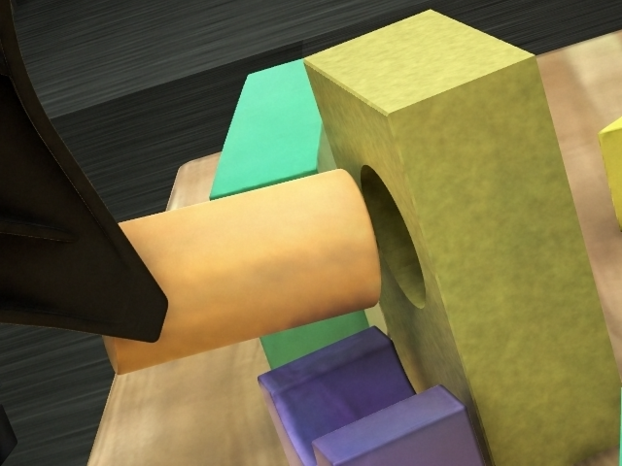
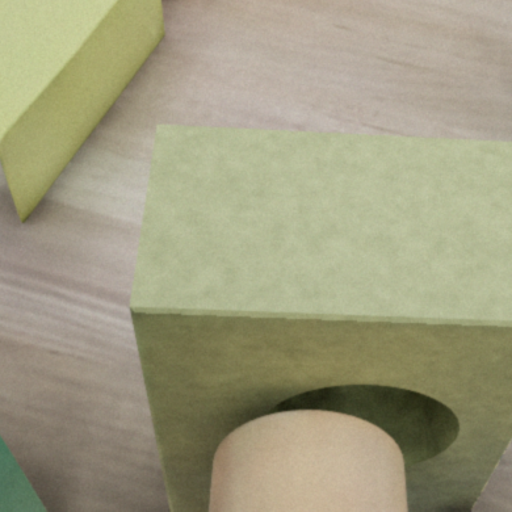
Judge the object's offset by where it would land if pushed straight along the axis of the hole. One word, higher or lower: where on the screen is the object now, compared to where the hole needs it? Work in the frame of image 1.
higher
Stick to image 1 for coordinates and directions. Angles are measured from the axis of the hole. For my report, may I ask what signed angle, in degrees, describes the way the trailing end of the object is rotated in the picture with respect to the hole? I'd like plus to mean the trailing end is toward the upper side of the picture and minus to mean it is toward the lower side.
+8°
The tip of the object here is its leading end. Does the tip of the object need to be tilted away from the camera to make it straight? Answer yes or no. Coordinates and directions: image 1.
no
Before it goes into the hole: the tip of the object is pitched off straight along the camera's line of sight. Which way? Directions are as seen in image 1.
Away from the lens
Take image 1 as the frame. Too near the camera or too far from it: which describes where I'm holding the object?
Too far from it.
